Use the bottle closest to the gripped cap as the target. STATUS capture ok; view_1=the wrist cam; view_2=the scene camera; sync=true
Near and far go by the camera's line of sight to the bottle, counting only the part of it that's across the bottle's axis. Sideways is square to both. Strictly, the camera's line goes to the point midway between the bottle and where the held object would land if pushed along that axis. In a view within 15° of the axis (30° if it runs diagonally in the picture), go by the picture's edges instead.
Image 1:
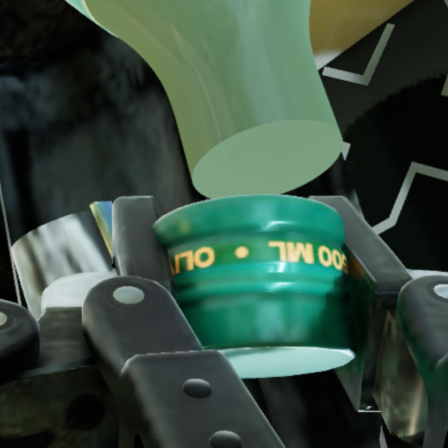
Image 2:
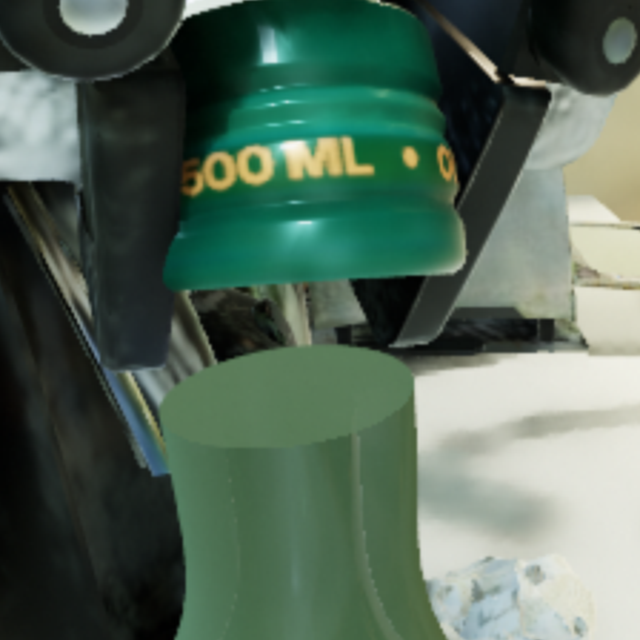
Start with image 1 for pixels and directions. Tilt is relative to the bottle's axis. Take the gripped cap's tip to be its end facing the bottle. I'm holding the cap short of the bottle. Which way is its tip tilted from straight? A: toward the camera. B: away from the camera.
A
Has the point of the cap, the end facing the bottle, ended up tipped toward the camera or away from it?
Toward the camera
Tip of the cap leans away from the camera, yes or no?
No
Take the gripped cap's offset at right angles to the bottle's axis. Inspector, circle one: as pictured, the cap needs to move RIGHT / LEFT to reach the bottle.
Right
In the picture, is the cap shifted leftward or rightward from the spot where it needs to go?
It's shifted leftward.
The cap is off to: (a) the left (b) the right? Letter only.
a
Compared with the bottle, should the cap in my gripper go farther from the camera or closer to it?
It should go closer to the camera.
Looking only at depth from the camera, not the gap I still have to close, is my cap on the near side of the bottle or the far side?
It's on the far side.
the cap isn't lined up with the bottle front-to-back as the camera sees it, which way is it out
back, away from the camera
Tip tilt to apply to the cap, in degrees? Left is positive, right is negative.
+11°
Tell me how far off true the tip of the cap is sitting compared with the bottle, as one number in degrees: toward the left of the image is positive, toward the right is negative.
-11°
